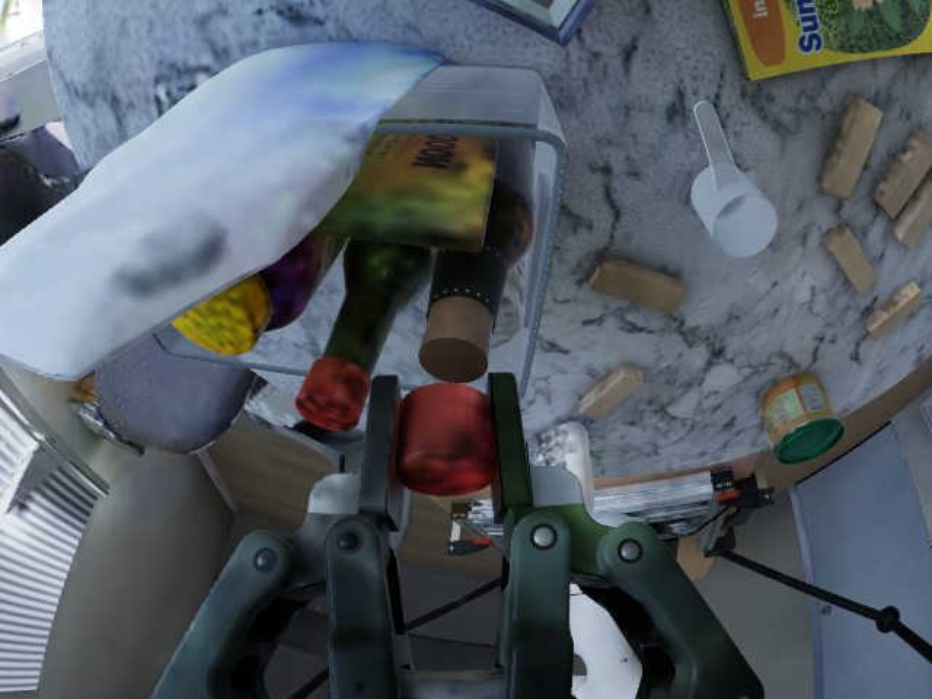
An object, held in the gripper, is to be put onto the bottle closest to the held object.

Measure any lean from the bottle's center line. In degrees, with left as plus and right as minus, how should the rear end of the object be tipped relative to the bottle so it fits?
+9°

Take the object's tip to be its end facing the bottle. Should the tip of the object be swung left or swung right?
It should be swung right.

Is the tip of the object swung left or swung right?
It's swung left.

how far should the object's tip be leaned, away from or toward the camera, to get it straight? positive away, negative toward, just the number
-3°
